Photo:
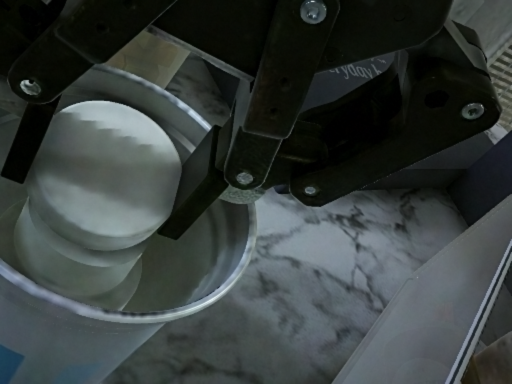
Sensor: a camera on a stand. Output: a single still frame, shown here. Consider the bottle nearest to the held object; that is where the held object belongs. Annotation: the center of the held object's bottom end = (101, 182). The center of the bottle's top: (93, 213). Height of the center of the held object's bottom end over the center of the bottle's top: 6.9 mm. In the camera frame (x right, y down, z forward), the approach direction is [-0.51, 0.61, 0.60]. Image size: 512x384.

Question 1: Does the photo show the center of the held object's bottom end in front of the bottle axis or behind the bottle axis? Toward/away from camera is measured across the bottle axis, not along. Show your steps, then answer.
Leading end at (101, 182), bottle at (93, 213)
Gap along the axis ≈ 6.9 mm
Pushed straight on, it lands at (94, 195)
Its miss has a component of 16.3 px away from the viewer
Scale that way ≈ 2.25 px/mm
Offset = 16.3 / 2.25 = 7.2 mm
=> behind
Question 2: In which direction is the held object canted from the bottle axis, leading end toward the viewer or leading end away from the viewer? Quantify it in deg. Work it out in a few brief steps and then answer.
Leading end at (101, 182)
10 mm back along its center line: (110, 169)
If it were straight, that would be at (112, 162)
The difference has a component of 6.3 px toward the viewer
At about 2.19 px/mm, that's 6.3 / 2.19 = 2.9 mm
Its top leans asin(2.9 / 10) = 17° that way, so its leading end points away from the viewer
=> 17 degrees away
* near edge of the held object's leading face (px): (66, 241)
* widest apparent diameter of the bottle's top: 129 px
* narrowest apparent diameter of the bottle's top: 94 px
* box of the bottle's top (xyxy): [29, 165, 152, 266]
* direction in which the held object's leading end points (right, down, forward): [-0.48, 0.38, 0.79]
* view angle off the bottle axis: 42 degrees
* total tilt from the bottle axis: 17 degrees
